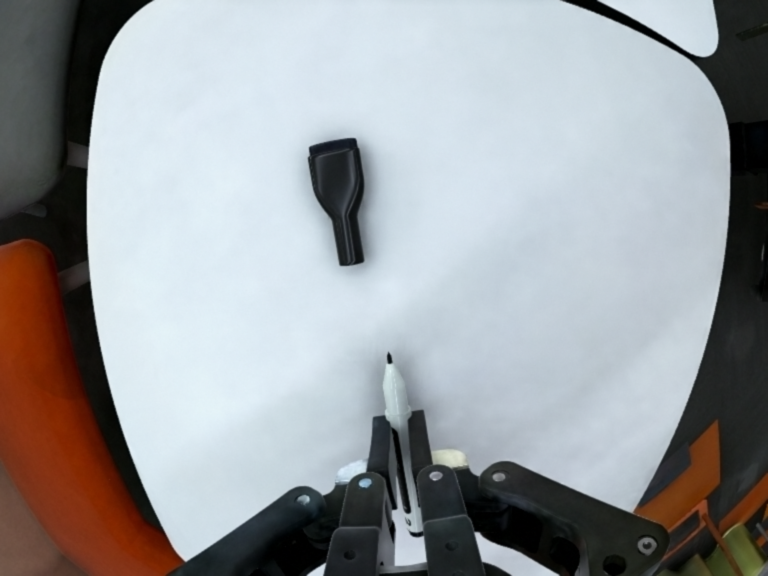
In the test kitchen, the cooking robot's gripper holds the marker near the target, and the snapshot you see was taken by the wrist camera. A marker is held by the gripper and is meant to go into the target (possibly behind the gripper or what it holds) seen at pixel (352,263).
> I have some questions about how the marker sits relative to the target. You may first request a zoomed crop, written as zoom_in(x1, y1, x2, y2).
zoom_in(280, 200, 470, 390)
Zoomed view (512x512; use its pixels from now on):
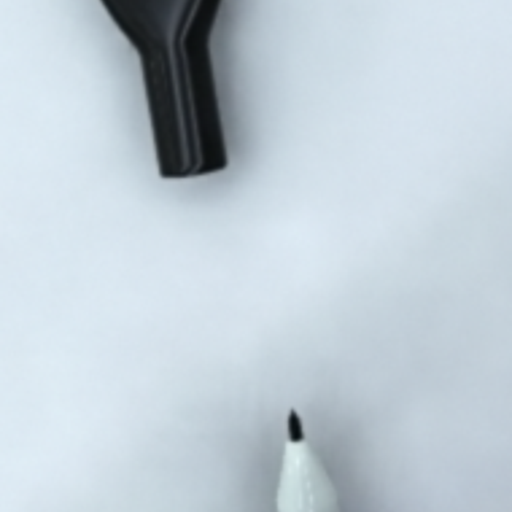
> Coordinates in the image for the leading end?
[291, 407]
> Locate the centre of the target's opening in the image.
[194, 171]
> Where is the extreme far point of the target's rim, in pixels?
[194, 167]
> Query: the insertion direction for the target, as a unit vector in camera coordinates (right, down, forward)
[-0.15, -0.96, -0.22]
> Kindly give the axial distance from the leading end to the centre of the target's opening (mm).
33.8 mm
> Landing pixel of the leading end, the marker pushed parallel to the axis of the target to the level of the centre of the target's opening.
[253, 172]
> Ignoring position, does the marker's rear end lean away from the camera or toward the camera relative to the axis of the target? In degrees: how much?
toward, 5 degrees
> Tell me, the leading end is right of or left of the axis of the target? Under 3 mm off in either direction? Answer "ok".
right
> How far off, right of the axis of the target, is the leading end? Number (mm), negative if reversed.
8.0
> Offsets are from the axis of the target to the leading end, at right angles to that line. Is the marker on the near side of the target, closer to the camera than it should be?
Yes
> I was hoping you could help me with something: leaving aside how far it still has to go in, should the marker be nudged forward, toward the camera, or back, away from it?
back
